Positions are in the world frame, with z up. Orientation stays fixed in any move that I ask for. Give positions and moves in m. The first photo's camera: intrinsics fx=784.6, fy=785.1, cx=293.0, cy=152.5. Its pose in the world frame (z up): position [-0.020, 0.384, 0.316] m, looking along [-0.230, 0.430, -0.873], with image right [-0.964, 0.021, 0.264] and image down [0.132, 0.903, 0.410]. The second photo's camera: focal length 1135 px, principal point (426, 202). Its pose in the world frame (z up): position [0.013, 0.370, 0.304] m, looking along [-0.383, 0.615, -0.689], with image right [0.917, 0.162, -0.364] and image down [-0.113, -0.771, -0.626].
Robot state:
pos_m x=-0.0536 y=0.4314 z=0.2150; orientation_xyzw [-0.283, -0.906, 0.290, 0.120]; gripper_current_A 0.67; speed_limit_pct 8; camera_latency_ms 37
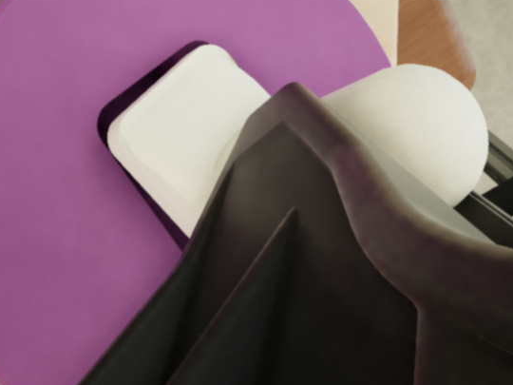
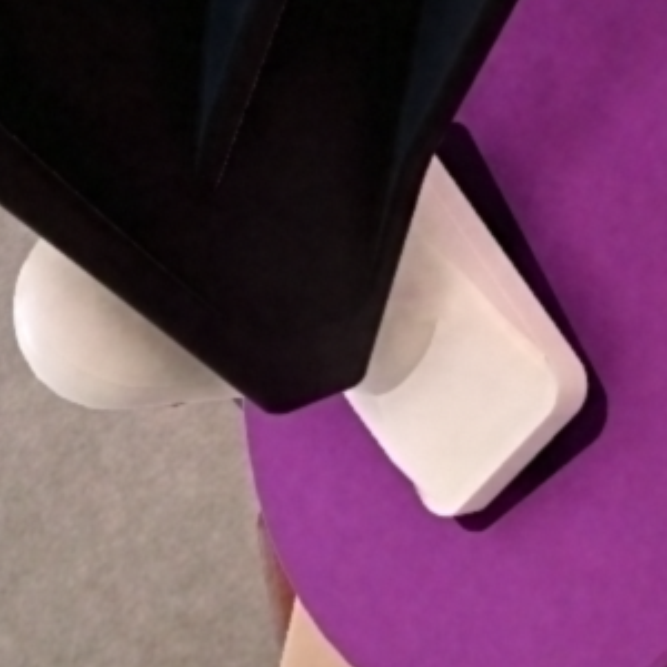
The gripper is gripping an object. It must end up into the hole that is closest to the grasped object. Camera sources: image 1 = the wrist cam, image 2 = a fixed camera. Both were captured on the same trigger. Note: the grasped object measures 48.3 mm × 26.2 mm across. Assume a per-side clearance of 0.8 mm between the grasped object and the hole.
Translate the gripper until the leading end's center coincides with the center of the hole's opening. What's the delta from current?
x=0.0016 y=0.0012 z=-0.0050
